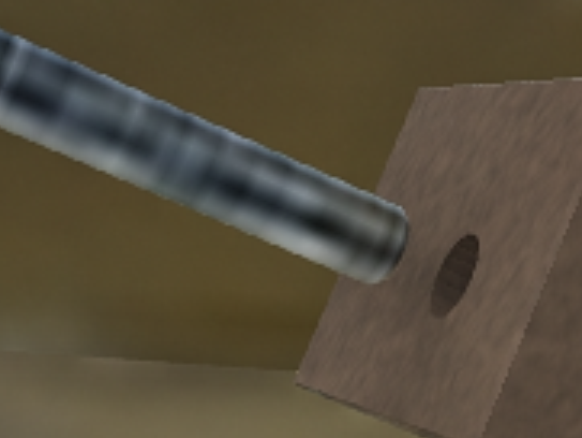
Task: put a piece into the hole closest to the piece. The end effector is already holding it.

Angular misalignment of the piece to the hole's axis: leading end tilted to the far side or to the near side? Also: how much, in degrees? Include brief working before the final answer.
Leading end at (395, 250)
30 mm back along its center line: (92, 118)
If it were straight, that would be at (97, 114)
The difference has a component of 3.9 px to the far side
At about 2.06 px/mm, that's 3.9 / 2.06 = 1.9 mm
Its tail end leans asin(1.9 / 30) = 4° that way, so its leading end points to the near side
Answer: Near side, 4°
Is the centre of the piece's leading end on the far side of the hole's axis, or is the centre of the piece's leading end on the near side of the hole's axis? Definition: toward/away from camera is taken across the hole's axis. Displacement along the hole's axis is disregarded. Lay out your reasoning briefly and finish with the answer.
Leading end at (395, 250), hole at (454, 276)
Gap along the axis ≈ 5.8 mm
Pushed straight in, it lands at (447, 274)
Its miss has a component of 6.5 px to the far side
Scale that way ≈ 3.72 px/mm
Offset = 6.5 / 3.72 = 1.7 mm
Answer: Far side
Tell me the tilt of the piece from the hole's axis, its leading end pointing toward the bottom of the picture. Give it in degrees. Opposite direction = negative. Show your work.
Leading end at (395, 250)
30 mm back along its center line: (92, 118)
If it were straight, that would be at (97, 114)
The difference has a component of 5.7 px toward the bottom of the picture
At about 11.4 px/mm, that's 5.7 / 11.4 = 0.5 mm
Its tail end leans asin(0.5 / 30) = 1° that way, so its leading end points toward the top of the picture
Answer: -1
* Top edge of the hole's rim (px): (473, 233)
